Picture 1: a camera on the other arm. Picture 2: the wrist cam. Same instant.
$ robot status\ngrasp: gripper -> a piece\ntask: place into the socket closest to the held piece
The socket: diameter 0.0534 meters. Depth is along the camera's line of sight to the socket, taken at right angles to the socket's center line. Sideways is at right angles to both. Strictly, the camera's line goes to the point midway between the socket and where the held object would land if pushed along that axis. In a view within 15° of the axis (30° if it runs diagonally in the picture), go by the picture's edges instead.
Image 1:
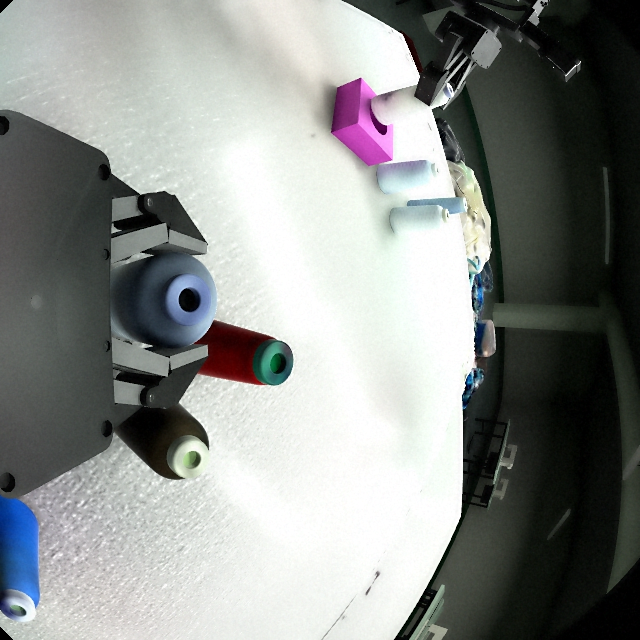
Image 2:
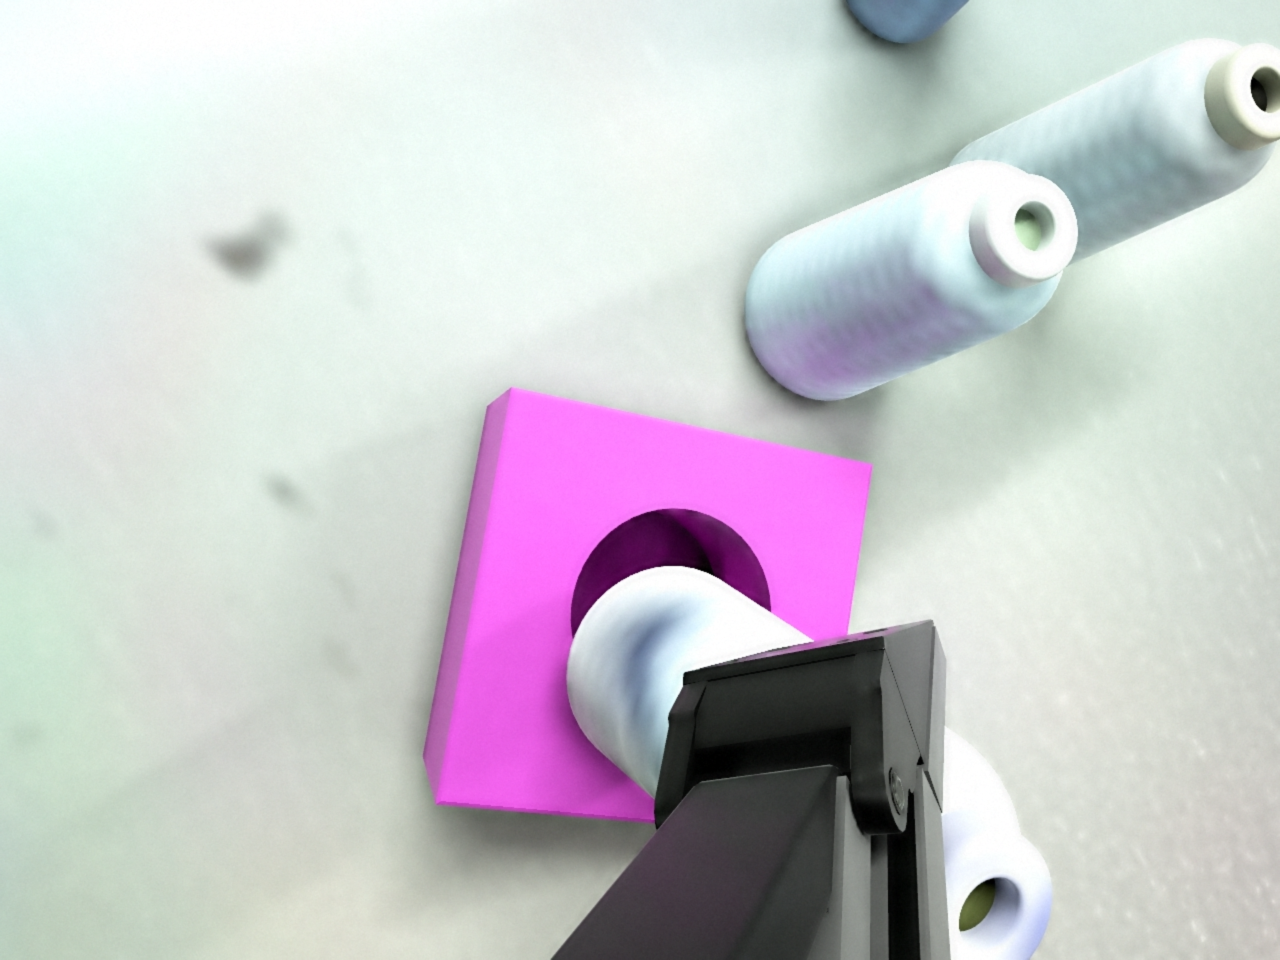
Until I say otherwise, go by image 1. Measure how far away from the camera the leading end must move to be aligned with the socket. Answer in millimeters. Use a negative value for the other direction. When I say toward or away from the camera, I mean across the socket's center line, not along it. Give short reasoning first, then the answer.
Image 1: leading end at [380, 110], socket at [378, 119]
Image 2: leading end at [661, 664], socket at [674, 614]
Let g be the gap along the axis, d the offset away from image 1's camera, and s the offset downward in image 1
s ≈ -11.7 mm
In image 1 it looks 7.1 mm out along the axis: 0.92 g + 0.39 d = 7.1
In image 2 it looks 0.9 mm out along the axis: 0.34 g - 0.78 d + 0.52 s = 0.9
Solving: g = 9.7 mm, d = -4.7 mm
Answer: 4.7
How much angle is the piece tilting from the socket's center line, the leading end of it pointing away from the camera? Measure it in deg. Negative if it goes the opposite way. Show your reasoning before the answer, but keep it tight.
If it were straight, the piece would be seen about 68° from end-on
It's seen about 60° from end-on
Its rear end leans 68 - 60 = 8° closer to the camera, so its leading end points farther from the camera
Answer: 8
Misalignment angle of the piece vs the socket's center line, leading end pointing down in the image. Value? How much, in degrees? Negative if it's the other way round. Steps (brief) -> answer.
Leading end at [380, 110]
50 mm back along its center line: [408, 101]
If it were straight, that would be at [410, 101]
The difference has a component of 1.0 px up in the image
At about 0.68 px/mm, that's 1.0 / 0.68 = 1.5 mm
Its rear end leans asin(1.5 / 50) = 2° that way, so its leading end points down in the image
Answer: 2
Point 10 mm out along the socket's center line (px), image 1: [384, 117]
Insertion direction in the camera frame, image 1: [-0.77, -0.05, 0.64]
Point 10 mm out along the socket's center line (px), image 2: [687, 618]
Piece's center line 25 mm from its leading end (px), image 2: [704, 696]
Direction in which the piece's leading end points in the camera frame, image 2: [-0.34, -0.09, 0.94]
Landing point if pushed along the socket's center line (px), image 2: [649, 658]
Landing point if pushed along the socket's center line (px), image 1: [374, 112]
